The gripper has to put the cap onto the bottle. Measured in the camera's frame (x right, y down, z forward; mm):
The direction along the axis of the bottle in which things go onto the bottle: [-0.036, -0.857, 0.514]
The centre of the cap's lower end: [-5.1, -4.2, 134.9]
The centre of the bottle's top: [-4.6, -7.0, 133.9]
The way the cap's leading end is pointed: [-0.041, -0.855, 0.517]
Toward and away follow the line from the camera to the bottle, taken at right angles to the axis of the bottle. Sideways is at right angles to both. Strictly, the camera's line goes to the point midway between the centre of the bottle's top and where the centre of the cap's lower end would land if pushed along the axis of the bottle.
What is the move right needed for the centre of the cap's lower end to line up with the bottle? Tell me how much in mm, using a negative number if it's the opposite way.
0.5

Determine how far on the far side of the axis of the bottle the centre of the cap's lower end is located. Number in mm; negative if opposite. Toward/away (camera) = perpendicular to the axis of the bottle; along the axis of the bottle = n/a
2.3

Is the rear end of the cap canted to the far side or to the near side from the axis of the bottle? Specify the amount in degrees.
0°

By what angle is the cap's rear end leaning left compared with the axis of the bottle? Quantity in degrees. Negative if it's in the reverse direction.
0
